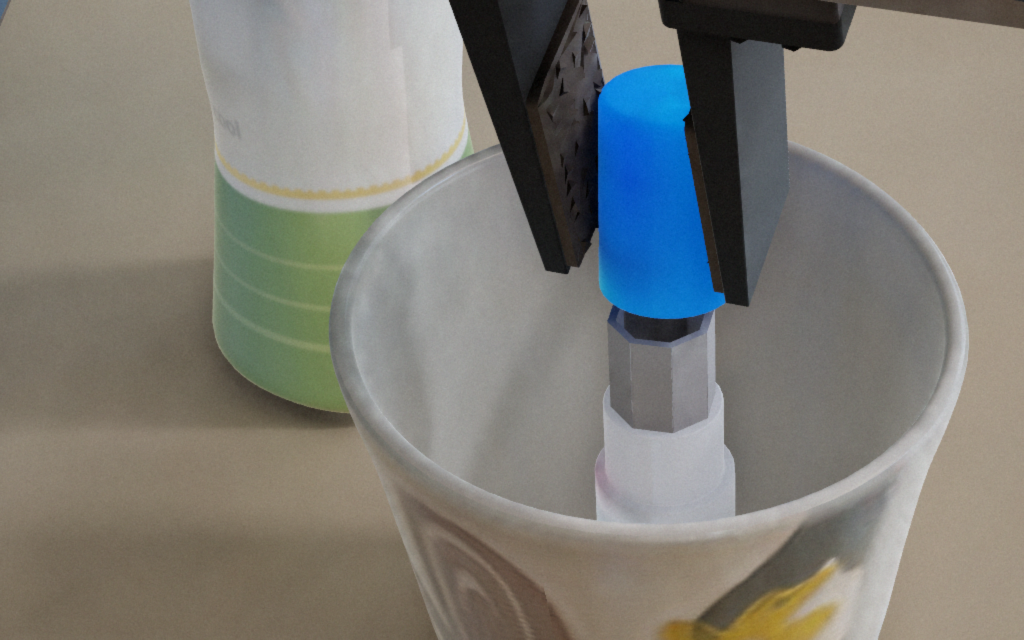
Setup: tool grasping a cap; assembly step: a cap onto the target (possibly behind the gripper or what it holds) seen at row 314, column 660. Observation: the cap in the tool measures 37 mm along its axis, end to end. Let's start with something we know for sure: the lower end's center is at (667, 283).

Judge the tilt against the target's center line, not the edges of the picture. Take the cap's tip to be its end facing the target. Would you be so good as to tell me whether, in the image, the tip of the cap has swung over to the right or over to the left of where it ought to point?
It has swung 1.7° over to the left.

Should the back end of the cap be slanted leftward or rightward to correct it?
It should be slanted leftward.

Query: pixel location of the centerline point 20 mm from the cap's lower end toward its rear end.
(668, 183)

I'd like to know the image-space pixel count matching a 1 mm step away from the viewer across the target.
3.5

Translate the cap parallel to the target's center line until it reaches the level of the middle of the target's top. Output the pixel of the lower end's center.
(667, 297)

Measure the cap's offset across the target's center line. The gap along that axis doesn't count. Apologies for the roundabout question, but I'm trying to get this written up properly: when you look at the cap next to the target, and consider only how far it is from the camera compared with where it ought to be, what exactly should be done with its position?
Move it closer to the camera

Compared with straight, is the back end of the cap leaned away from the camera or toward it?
Away from the camera

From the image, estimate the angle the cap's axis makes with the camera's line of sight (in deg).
59.1

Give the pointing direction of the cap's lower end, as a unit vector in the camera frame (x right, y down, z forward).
[0.02, 0.85, 0.52]

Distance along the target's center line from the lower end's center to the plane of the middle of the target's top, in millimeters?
3.0 mm

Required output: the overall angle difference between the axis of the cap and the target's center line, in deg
6.6
